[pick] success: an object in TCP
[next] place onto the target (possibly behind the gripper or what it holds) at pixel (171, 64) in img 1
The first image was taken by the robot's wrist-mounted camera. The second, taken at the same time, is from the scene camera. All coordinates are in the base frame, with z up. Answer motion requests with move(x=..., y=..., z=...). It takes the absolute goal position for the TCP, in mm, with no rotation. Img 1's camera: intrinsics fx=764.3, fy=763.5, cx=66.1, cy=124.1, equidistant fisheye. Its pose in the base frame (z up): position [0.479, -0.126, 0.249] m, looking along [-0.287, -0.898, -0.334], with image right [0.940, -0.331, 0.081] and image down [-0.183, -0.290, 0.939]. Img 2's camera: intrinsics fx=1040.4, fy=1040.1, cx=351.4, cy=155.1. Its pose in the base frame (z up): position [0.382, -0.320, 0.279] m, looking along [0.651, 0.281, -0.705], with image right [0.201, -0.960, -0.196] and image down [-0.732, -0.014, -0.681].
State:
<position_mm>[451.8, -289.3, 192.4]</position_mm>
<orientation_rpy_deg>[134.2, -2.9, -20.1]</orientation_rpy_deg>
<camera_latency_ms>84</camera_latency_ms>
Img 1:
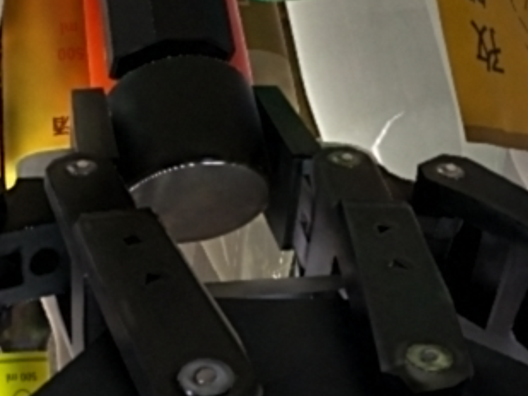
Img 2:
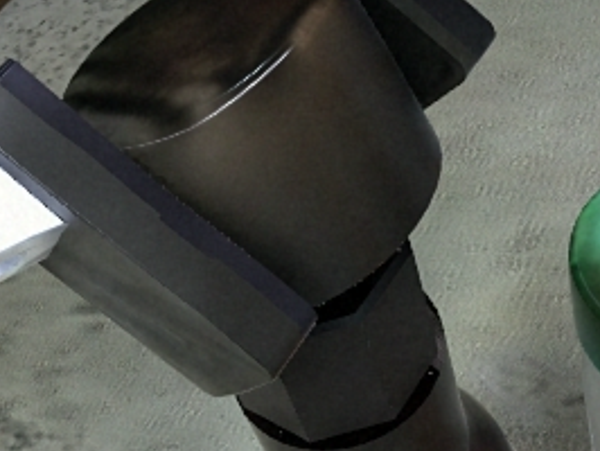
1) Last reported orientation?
[134.2, -2.9, -20.1]

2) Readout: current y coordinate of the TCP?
-289.3 mm

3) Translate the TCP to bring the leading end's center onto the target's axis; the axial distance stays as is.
move(x=452.4, y=-285.6, z=192.4)
